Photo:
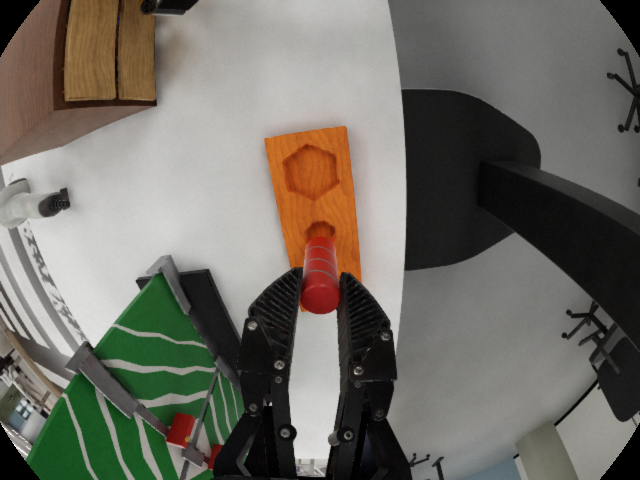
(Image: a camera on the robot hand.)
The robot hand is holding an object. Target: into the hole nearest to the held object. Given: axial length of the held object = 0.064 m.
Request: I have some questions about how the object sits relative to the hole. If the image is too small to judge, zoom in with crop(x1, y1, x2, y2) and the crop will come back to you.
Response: crop(270, 190, 400, 320)
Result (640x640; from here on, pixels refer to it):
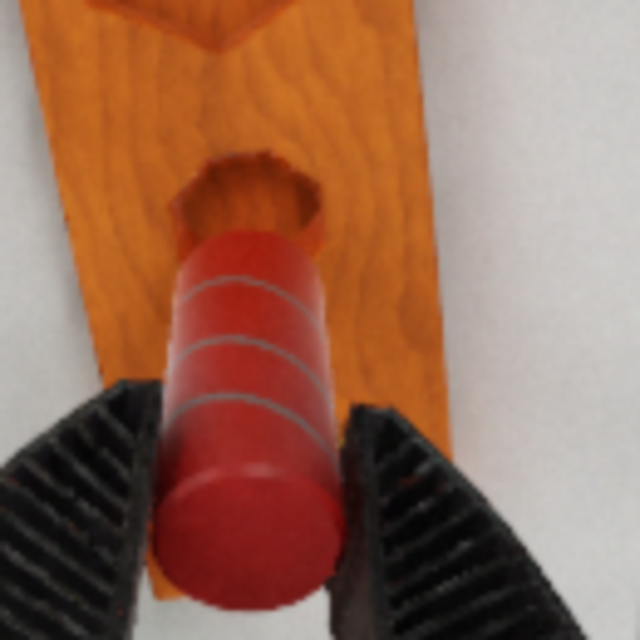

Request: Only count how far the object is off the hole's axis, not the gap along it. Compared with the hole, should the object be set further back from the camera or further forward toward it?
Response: Further forward

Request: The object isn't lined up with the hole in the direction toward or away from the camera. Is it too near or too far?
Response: Too far

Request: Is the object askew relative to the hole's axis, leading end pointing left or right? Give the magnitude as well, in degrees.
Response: 0 deg

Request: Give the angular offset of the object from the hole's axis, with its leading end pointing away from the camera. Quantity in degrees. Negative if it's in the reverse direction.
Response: -1
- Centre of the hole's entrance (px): (249, 223)
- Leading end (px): (248, 291)
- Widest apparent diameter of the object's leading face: 146 px
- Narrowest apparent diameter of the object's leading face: 127 px
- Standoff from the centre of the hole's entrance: 20.9 mm
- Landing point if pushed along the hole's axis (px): (249, 237)
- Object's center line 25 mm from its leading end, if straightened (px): (247, 370)
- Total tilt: 1 deg
